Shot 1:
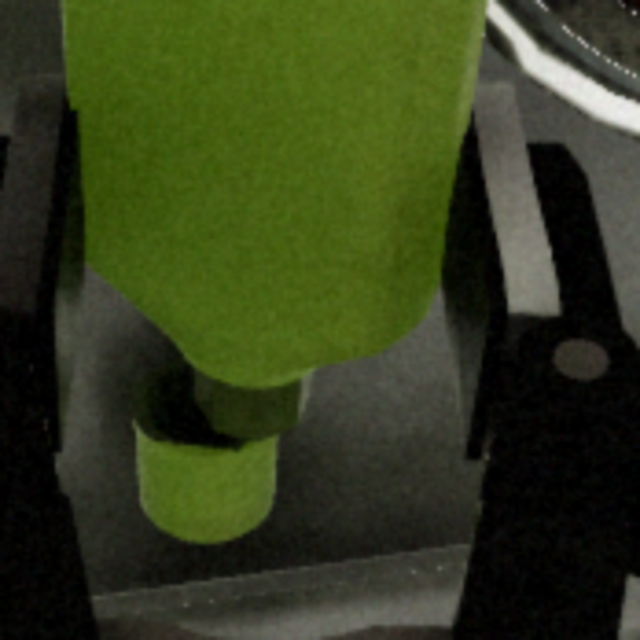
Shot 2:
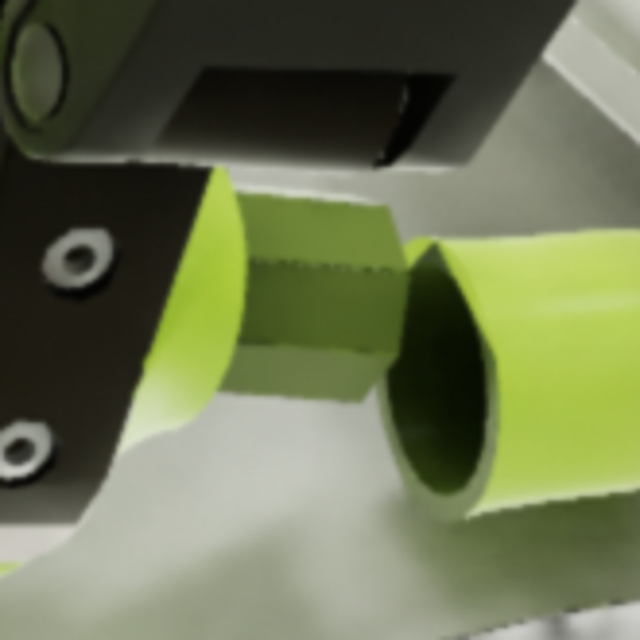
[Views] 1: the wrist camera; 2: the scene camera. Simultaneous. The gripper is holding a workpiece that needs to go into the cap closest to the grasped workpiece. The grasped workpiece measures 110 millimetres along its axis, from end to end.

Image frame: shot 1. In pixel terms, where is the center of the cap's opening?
(207, 403)
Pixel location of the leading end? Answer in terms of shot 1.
(252, 395)
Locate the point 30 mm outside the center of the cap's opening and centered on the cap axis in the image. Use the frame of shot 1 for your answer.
(206, 215)
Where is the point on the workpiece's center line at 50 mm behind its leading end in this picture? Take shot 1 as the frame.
(265, 108)
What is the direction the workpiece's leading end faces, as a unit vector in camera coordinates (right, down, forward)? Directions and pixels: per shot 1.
[-0.01, 0.68, 0.73]
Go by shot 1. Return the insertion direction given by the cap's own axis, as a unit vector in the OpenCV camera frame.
[0.00, 0.81, 0.59]
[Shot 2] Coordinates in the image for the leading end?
(354, 298)
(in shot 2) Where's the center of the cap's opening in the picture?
(435, 379)
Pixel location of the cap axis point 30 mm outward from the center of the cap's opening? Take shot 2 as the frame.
(28, 423)
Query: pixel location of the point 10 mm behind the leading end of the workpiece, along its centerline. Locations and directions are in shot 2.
(228, 287)
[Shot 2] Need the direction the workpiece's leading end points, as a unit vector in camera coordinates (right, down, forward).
[0.86, 0.06, 0.51]
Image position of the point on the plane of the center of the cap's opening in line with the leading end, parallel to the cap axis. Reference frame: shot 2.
(411, 293)
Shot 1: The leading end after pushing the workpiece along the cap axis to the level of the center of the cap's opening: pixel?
(251, 420)
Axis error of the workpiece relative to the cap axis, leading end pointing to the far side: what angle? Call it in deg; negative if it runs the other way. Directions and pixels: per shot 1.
11
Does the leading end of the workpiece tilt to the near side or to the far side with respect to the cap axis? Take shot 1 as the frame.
Far side
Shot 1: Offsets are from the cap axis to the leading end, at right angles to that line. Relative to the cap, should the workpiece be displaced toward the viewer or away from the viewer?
Away from the viewer
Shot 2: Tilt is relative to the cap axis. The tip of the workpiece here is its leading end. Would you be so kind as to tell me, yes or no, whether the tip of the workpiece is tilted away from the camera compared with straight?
Yes
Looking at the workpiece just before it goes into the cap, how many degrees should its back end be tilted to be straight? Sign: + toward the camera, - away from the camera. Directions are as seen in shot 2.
-6°
